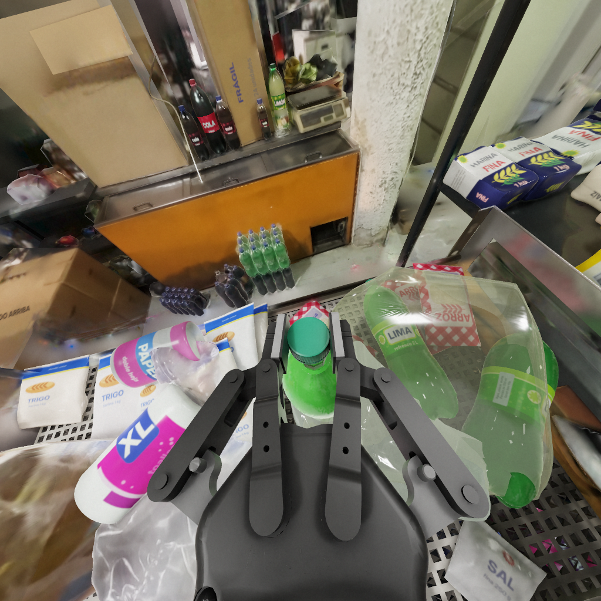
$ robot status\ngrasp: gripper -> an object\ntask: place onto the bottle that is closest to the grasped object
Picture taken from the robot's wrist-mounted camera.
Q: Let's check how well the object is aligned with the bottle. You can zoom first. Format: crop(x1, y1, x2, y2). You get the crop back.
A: crop(260, 300, 360, 400)
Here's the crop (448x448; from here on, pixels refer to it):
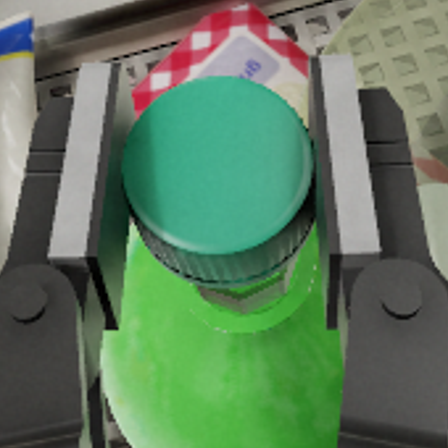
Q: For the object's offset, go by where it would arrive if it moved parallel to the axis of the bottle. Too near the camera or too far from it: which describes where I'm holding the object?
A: Too near the camera.
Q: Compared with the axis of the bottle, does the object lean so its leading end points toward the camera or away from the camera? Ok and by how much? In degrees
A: 0 degrees
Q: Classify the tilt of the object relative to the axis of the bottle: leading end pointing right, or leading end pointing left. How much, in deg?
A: 1 degree left
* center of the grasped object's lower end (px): [224, 195]
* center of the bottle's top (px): [237, 238]
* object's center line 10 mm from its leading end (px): [219, 173]
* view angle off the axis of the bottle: 18 degrees
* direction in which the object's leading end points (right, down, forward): [0.12, 0.53, 0.84]
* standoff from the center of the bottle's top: 46 mm
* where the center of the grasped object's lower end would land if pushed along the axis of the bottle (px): [245, 269]
